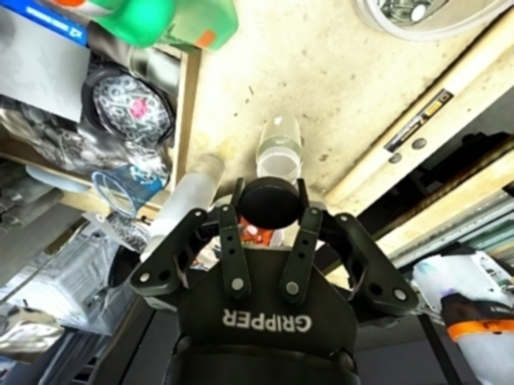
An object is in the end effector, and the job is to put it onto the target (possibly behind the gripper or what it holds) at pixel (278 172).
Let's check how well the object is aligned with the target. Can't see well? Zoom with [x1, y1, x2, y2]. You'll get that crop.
[210, 130, 330, 250]
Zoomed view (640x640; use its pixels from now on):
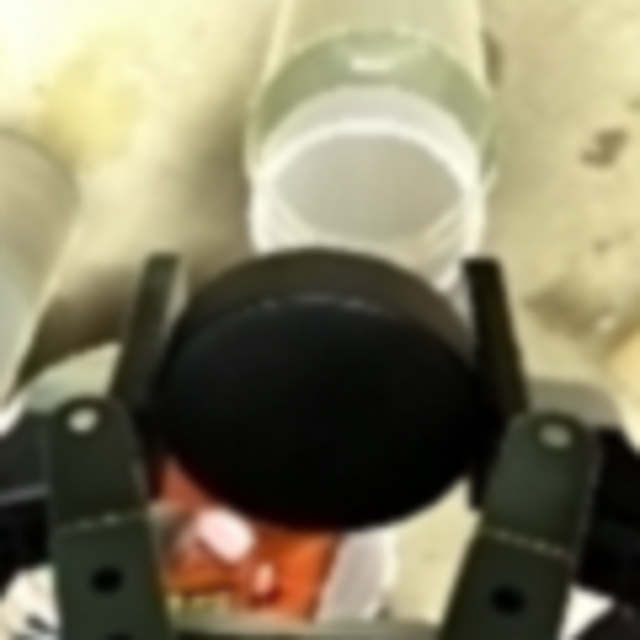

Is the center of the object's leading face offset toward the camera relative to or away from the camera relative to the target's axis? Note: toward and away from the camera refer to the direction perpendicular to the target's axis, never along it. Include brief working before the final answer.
Leading end at [320, 377], target at [364, 223]
Gap along the axis ≈ 28.7 mm
Pushed straight on, it lands at [331, 270]
Its miss has a component of 48.8 px away from the camera
Scale that way ≈ 4.69 px/mm
Offset = 48.8 / 4.69 = 10.4 mm
Answer: Away
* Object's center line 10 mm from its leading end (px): [316, 421]
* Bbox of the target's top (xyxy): [249, 118, 483, 315]
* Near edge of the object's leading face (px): [330, 246]
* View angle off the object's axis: 42°
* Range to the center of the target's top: 17.7 cm
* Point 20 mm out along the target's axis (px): [360, 294]
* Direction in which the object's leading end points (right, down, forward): [0.11, -0.63, 0.77]
